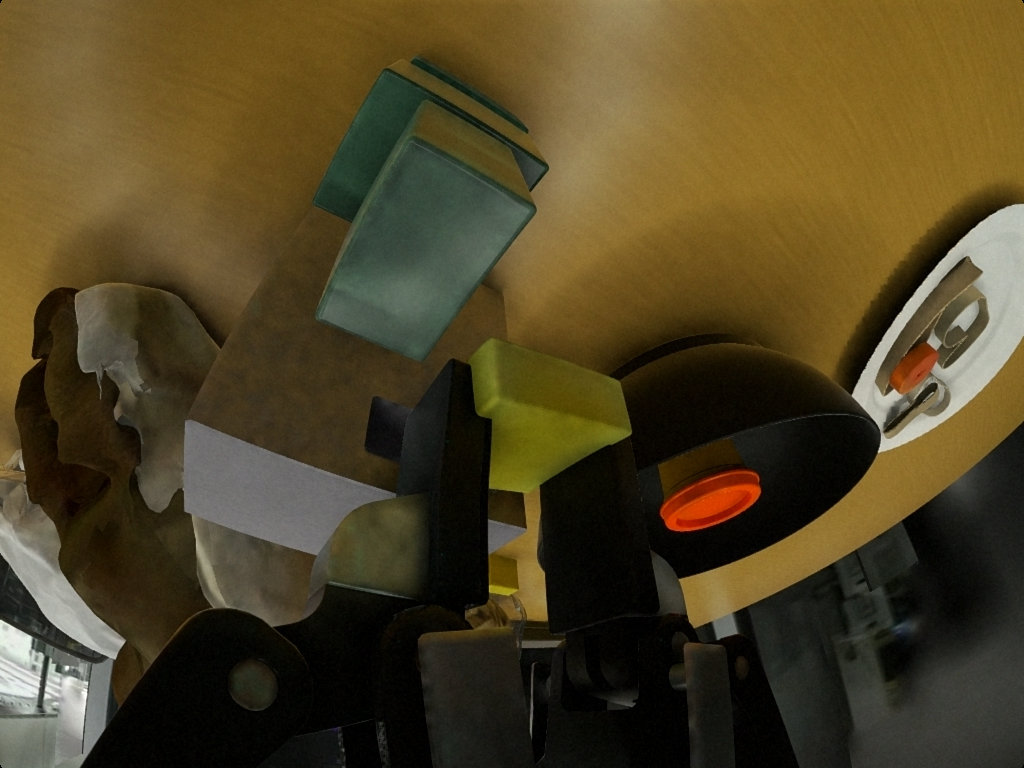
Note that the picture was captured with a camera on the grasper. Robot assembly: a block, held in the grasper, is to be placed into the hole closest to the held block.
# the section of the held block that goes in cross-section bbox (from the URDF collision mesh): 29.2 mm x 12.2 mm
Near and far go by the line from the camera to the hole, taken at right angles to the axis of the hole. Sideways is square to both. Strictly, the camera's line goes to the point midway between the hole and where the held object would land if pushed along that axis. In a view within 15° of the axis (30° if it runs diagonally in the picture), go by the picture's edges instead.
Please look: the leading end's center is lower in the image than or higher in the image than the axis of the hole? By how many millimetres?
8 mm lower
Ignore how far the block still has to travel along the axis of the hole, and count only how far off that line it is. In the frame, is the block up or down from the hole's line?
It's down from the line in the frame.
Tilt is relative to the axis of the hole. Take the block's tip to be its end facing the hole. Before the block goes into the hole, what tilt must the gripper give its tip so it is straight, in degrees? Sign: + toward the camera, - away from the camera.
+8°
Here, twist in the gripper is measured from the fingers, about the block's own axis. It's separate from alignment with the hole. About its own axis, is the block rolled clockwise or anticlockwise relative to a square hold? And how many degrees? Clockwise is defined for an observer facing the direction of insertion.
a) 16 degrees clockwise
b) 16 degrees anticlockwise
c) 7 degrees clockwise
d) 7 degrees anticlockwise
d
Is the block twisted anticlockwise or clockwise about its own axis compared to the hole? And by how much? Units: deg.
7 degrees anticlockwise
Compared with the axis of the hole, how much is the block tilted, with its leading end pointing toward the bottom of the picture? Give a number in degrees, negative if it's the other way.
-2
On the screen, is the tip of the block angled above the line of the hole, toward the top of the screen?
Yes
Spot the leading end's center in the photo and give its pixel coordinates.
[470, 462]
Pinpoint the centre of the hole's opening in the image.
[436, 445]
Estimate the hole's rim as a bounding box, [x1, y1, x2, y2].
[363, 393, 498, 494]
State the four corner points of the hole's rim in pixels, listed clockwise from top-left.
[373, 393], [494, 439], [498, 494], [363, 450]
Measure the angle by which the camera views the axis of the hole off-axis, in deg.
44
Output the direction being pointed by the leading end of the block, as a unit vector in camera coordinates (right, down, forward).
[-0.54, 0.50, 0.67]
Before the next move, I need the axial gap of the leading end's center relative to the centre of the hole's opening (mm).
5
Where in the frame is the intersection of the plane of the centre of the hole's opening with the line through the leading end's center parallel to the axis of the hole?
[459, 473]
